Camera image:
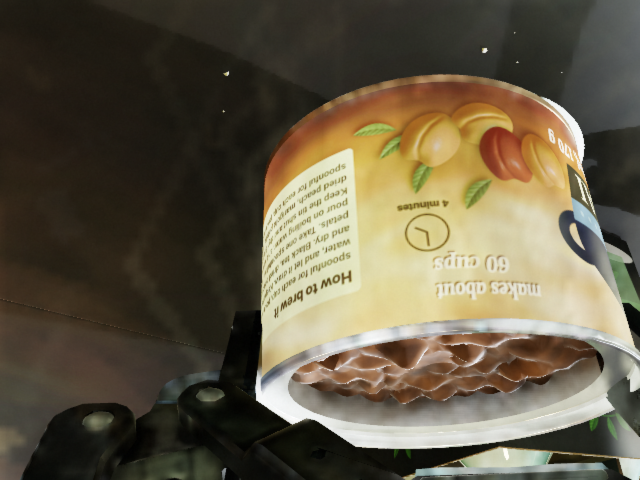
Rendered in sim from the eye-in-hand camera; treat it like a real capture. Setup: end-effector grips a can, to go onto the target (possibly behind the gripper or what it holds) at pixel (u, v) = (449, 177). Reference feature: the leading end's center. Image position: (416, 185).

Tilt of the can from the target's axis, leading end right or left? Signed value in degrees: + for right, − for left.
0

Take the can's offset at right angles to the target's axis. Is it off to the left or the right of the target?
left
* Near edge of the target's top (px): (439, 88)
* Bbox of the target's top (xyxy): [322, 87, 584, 242]
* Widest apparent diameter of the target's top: 266 px
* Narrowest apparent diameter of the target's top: 149 px
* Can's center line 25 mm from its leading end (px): (426, 264)
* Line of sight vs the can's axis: 55 degrees
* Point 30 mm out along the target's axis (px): (465, 272)
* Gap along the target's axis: 2.5 mm
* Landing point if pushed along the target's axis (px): (415, 178)
